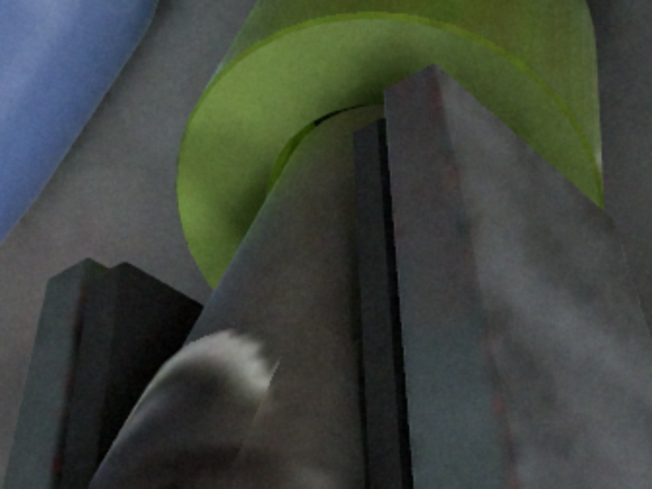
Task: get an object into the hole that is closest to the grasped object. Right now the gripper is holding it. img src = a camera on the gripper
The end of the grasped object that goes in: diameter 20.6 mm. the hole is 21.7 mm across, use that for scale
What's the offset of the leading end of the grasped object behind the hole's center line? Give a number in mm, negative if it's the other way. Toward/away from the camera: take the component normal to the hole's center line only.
-3.0

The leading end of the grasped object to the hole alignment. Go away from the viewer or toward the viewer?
Away

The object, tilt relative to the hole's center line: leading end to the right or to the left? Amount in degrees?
Right, 5 degrees

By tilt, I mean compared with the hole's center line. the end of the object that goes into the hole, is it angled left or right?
right
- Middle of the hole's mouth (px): (384, 212)
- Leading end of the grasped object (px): (397, 212)
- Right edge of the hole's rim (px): (504, 242)
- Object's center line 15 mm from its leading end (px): (355, 323)
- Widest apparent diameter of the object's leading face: 241 px
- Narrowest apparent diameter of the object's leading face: 203 px
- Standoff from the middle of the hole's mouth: 3.9 mm
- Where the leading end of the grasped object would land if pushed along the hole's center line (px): (403, 187)
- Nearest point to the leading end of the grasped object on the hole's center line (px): (378, 238)
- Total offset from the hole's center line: 3.2 mm
